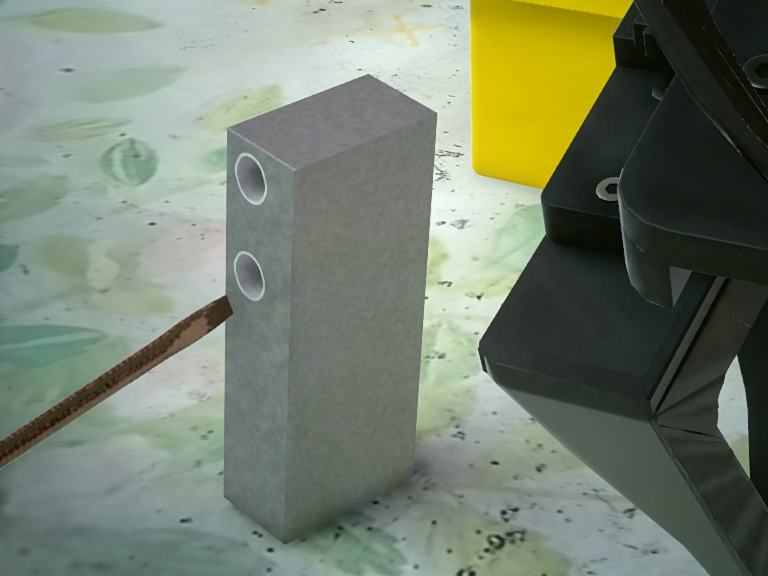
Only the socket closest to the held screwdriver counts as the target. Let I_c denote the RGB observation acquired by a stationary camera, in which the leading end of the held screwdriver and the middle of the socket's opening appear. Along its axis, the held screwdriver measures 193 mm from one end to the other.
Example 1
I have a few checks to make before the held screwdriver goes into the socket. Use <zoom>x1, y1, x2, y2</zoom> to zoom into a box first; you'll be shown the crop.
<zoom>90, 230, 290, 430</zoom>
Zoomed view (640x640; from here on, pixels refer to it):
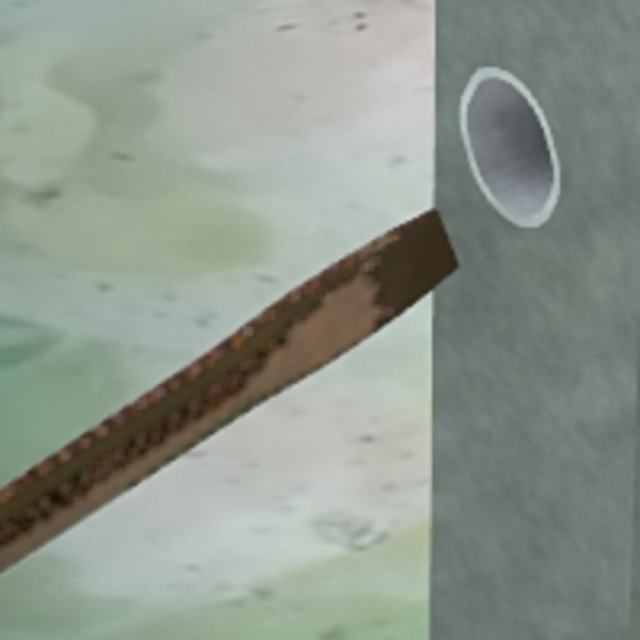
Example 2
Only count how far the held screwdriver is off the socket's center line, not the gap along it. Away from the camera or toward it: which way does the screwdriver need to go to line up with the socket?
toward
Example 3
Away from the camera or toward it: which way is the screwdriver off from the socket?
away
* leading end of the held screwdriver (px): [446, 237]
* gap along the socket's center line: 4 mm
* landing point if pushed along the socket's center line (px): [484, 220]
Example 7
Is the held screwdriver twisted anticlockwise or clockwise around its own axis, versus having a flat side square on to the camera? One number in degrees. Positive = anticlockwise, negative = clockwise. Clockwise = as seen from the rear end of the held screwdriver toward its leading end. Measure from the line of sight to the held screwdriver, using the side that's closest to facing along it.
-30
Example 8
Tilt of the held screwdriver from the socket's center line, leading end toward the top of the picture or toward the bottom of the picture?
up
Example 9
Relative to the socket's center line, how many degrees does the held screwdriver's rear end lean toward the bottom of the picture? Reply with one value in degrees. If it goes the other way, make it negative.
+9
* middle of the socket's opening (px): [509, 147]
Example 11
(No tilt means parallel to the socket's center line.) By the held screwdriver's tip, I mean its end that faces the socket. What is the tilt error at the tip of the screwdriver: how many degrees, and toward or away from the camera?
8° toward the camera
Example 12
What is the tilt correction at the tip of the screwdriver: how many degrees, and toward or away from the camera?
8° away from the camera
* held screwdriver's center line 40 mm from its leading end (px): [8, 526]
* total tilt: 12°
